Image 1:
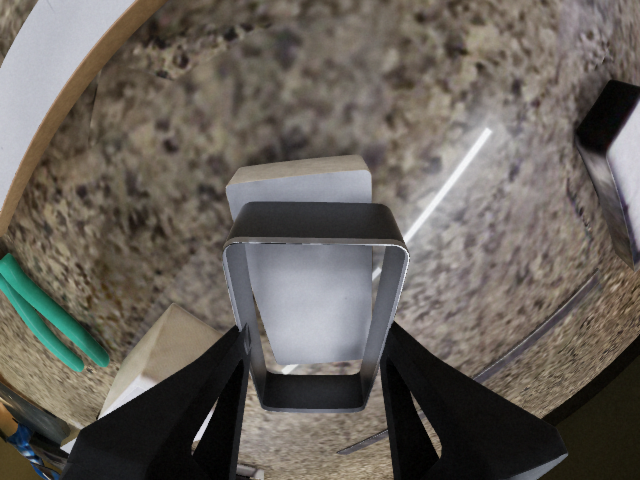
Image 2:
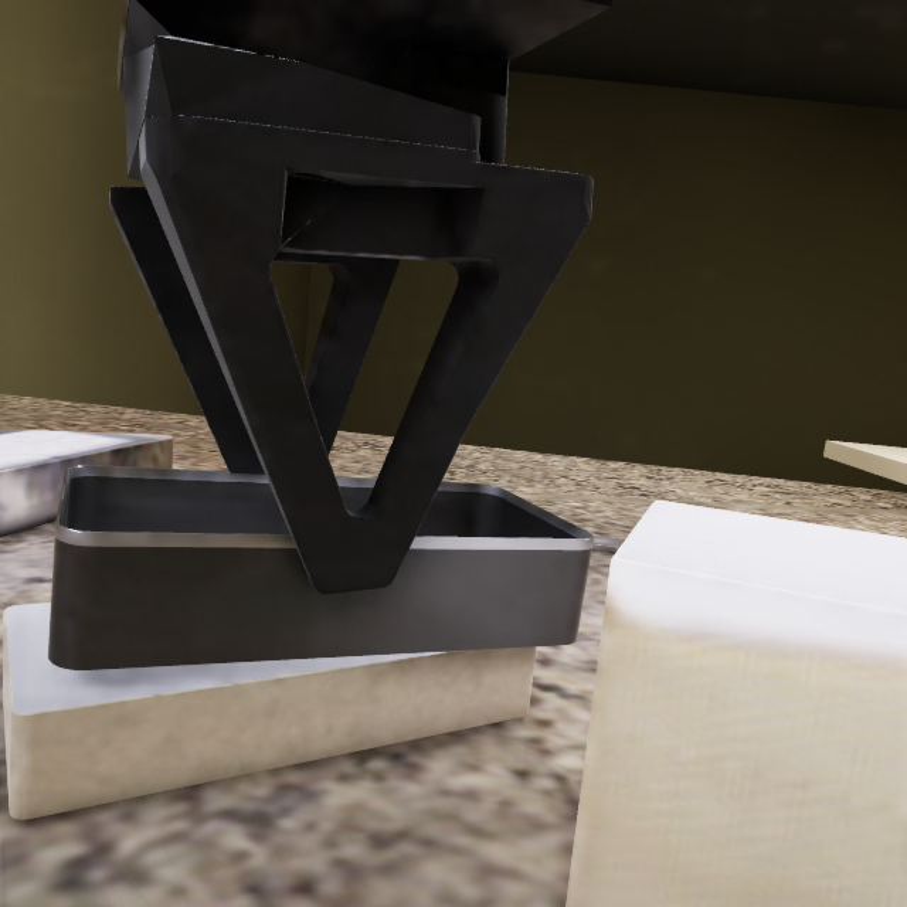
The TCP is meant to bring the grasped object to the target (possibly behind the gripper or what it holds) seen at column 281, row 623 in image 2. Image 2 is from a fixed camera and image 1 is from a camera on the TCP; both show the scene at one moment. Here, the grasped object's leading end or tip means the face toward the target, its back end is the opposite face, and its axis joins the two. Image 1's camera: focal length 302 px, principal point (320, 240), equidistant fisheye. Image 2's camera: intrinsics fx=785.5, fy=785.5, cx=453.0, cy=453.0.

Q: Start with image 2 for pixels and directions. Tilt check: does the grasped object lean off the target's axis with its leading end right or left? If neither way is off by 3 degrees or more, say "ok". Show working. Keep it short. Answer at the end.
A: Leading end at (321, 606)
10 mm back along its center line: (326, 562)
If it were straight, that would be at (325, 561)
The difference has a component of 1.7 px right
At about 4.69 px/mm, that's 1.7 / 4.69 = 0.4 mm
Its back end leans asin(0.4 / 10) = 2° that way, so its leading end points left
So: ok

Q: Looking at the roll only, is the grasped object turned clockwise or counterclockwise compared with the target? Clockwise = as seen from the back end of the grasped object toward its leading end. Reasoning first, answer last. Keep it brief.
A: Across its leading end, its midline runs from (54, 612) to (528, 601)
Matched to the target, that would run from (54, 624) to (516, 592)
So it's rolled about 7° clockwise
So: clockwise

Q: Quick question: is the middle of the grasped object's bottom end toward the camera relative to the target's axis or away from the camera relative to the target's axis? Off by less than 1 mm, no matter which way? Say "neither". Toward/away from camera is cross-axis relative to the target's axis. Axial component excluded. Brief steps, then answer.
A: Image 2: leading end at (321, 606), target at (281, 623)
Image 1: leading end at (314, 313), target at (312, 293)
Let g be the gap along the axis, d the offset away from image 2's camera, and s the offset to the right in image 2
s ≈ 8.3 mm
In image 2 it looks 3.8 mm out along the axis: 0.93 g + 0.37 d - 0.01 s = 3.8
In image 1 it looks 0.6 mm across the axis (right is positive): 0.96 d - 0.27 s = 0.6
Solving: g = 3.0 mm, d = 3.0 mm
So: away

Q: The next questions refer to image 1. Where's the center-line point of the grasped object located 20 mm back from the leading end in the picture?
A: (313, 351)

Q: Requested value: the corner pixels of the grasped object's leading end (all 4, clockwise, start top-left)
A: (237, 201), (395, 203), (360, 374), (266, 373)

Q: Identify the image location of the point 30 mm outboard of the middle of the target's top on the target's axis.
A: (313, 351)

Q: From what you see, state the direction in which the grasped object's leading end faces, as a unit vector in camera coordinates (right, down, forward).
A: [-0.01, -0.55, 0.83]

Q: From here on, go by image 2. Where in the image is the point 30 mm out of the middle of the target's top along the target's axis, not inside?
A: (290, 485)

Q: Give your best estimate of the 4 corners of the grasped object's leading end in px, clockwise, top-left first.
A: (60, 568), (482, 567), (587, 644), (45, 673)

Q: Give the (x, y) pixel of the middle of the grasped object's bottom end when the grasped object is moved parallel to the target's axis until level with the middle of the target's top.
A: (320, 619)

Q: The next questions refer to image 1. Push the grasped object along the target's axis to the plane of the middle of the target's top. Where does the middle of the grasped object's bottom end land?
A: (314, 308)
